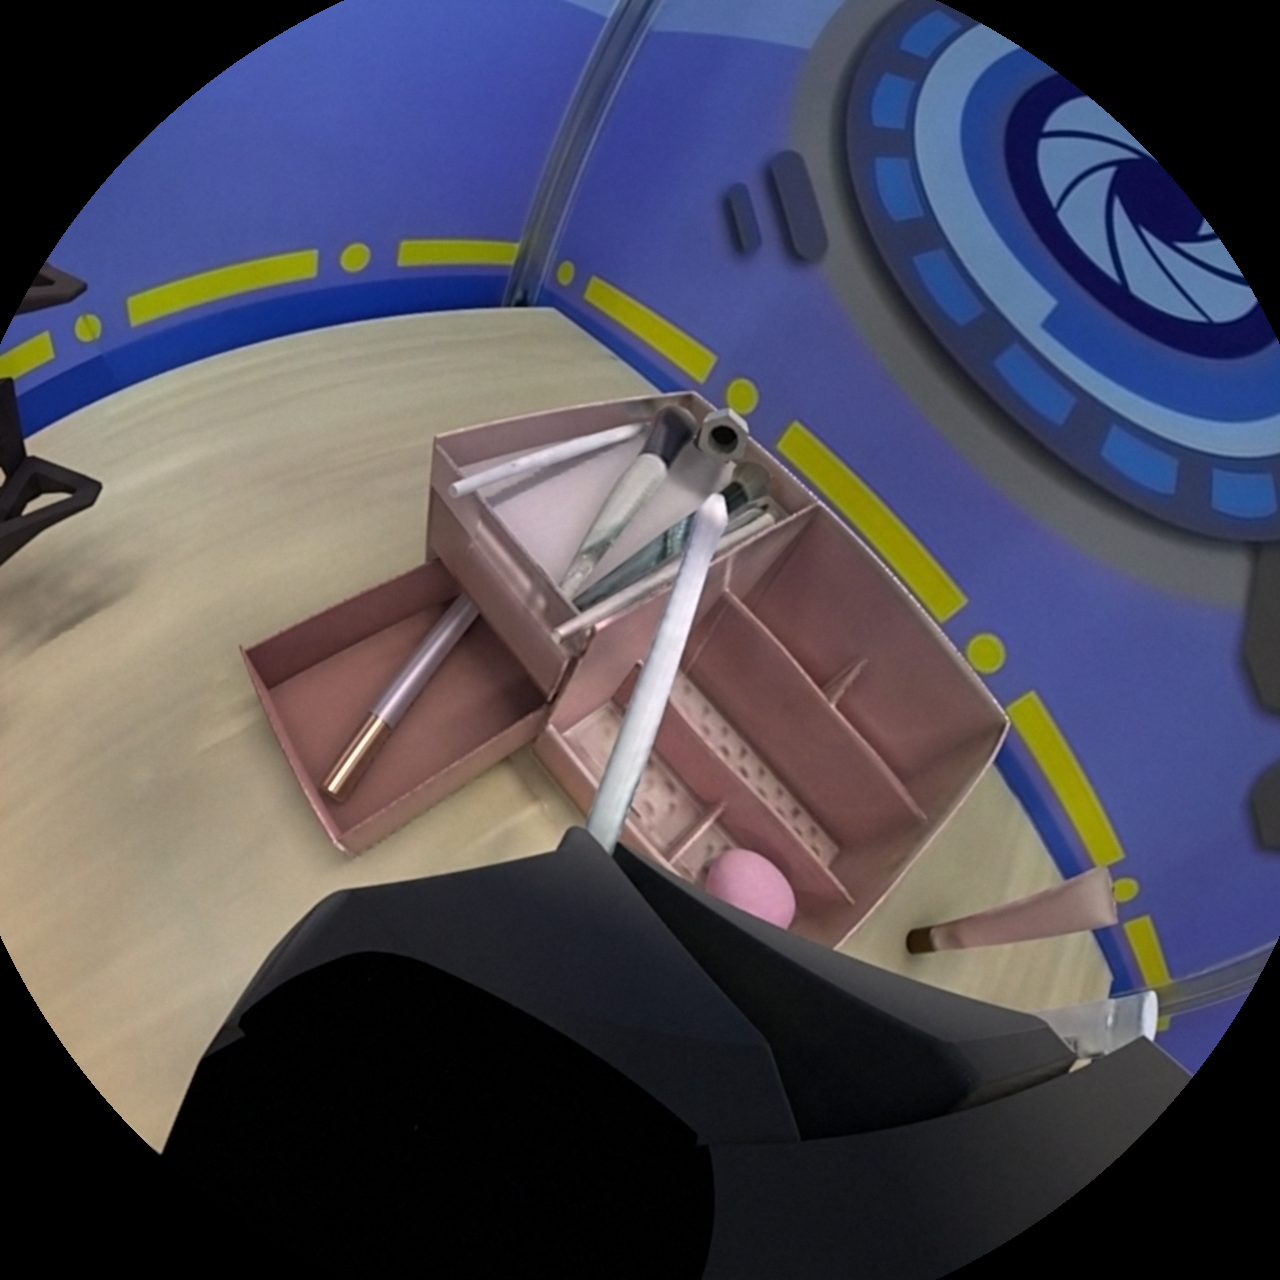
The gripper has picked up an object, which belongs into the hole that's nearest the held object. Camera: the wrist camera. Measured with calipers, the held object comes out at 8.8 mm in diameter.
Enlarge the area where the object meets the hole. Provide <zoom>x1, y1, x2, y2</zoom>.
<zoom>610, 380, 820, 590</zoom>
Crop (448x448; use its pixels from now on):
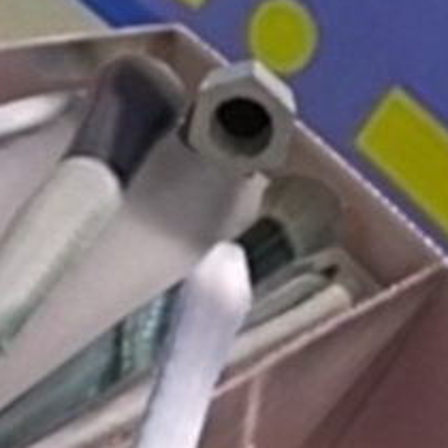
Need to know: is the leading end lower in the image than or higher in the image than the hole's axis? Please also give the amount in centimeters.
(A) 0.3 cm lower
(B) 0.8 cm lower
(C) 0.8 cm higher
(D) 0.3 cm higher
A
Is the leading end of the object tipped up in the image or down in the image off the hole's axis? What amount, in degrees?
up, 26°
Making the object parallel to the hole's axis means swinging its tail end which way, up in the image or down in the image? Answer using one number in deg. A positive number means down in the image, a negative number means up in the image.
-26
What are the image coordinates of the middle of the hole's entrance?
(241,127)
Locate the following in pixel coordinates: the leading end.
(228,253)
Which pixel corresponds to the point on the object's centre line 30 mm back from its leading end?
(170,425)
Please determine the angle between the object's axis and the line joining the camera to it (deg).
43°
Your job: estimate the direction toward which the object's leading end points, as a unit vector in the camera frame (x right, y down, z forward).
[0.31, -0.82, 0.48]
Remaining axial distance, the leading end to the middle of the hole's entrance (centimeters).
Can't tell exactly when looking along the axis: about 8.6 to 11 cm. A side view would settle it.
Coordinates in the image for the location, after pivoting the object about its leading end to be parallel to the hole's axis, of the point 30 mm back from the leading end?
(218,327)
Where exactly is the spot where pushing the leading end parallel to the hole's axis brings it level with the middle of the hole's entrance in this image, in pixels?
(244,143)
